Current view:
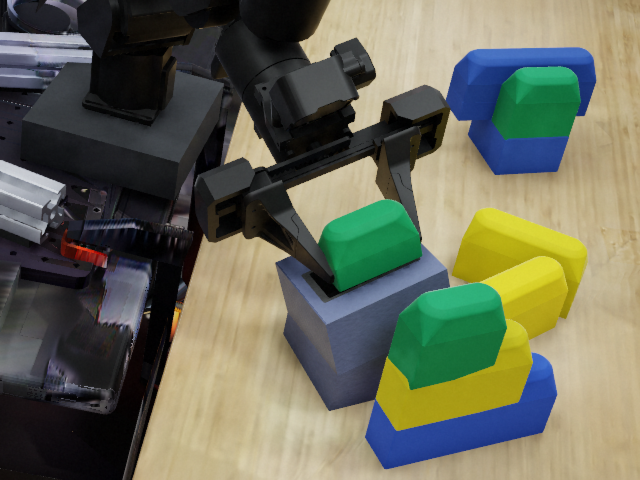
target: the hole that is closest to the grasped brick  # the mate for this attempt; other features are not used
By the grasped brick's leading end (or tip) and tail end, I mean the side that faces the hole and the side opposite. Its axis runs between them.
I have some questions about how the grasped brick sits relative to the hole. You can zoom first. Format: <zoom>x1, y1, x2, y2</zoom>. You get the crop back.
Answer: <zoom>260, 130, 500, 370</zoom>
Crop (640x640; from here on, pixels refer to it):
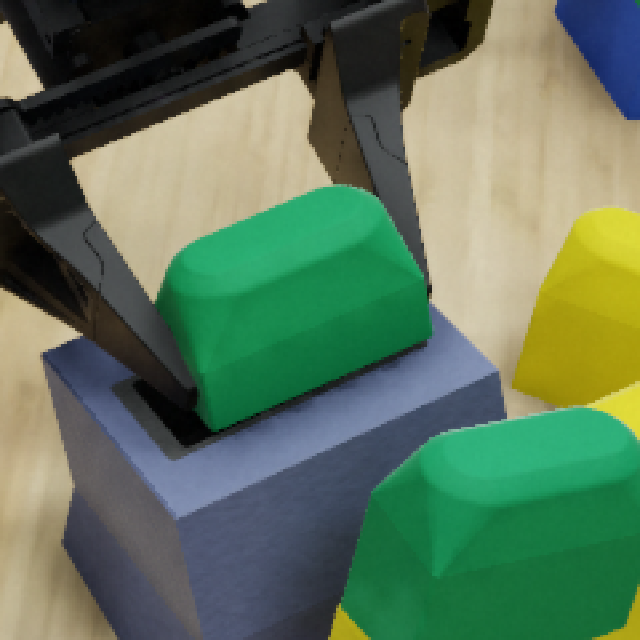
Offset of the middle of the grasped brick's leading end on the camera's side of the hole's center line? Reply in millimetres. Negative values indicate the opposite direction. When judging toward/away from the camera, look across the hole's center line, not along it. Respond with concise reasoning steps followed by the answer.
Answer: Leading end at [297, 353], hole at [268, 365]
Gap along the axis ≈ 3.6 mm
Pushed straight in, it lands at [299, 364]
Its miss has a component of 5.2 px closer to the camera
Scale that way ≈ 2.4 px/mm
Offset = 5.2 / 2.4 = 2.2 mm
Answer: +2.2
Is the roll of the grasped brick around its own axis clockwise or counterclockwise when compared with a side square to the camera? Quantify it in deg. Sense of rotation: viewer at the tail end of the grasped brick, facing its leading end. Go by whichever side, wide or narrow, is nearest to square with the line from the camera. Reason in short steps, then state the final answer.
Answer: Across its leading end, its midline runs from [186, 402] to [406, 306]
Square to the camera, that would run from [175, 377] to [420, 329]
So it's rolled about 20° counterclockwise
Answer: Counterclockwise, 20 deg
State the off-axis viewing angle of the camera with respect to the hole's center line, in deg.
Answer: 52 deg
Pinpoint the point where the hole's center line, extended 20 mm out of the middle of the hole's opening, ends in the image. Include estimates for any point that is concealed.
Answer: [255, 305]
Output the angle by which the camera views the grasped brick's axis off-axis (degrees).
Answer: 53 deg
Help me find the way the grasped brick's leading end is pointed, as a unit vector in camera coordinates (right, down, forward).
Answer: [0.18, 0.80, 0.58]
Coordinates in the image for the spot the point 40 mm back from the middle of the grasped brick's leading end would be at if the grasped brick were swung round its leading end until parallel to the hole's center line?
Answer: [272, 230]
